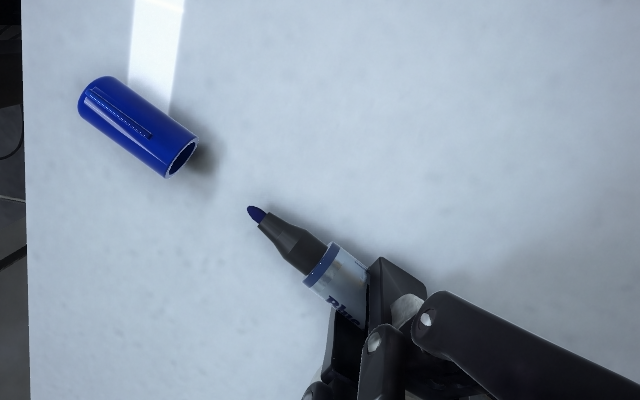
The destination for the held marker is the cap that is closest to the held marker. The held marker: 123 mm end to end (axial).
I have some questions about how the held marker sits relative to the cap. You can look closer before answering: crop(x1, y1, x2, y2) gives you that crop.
crop(140, 70, 320, 250)
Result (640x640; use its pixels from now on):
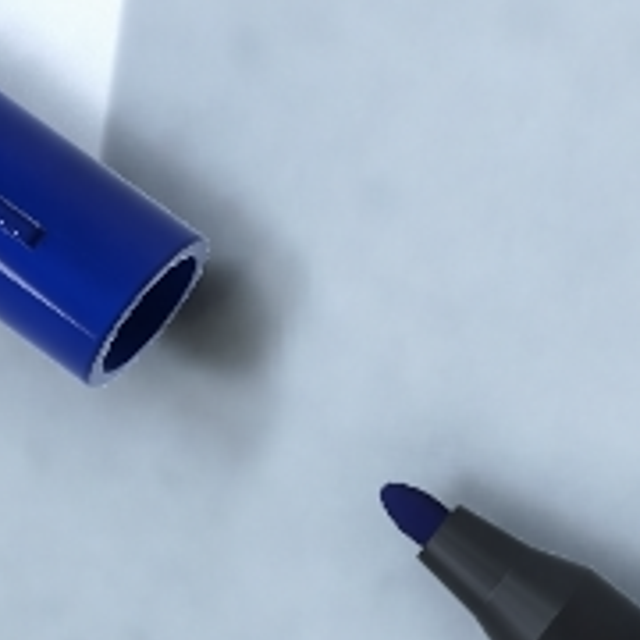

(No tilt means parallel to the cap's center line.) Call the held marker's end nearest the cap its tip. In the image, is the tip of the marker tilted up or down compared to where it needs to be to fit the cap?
up

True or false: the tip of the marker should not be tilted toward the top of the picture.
True

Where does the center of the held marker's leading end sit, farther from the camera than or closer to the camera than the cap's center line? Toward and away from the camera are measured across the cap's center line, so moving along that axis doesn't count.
farther

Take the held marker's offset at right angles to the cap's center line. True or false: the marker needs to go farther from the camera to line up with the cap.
False

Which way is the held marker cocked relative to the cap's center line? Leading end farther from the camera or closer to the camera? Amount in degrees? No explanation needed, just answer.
farther, 4 deg

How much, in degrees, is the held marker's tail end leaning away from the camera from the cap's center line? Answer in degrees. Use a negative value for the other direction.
-4
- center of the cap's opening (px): (150, 314)
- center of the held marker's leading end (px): (382, 486)
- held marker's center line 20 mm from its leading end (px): (542, 612)
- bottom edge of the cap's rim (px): (104, 372)
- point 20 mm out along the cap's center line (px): (324, 441)
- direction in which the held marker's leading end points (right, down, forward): [-0.78, -0.62, -0.03]
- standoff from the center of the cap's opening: 27 mm
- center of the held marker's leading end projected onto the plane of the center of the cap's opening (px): (155, 321)
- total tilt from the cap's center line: 4 deg
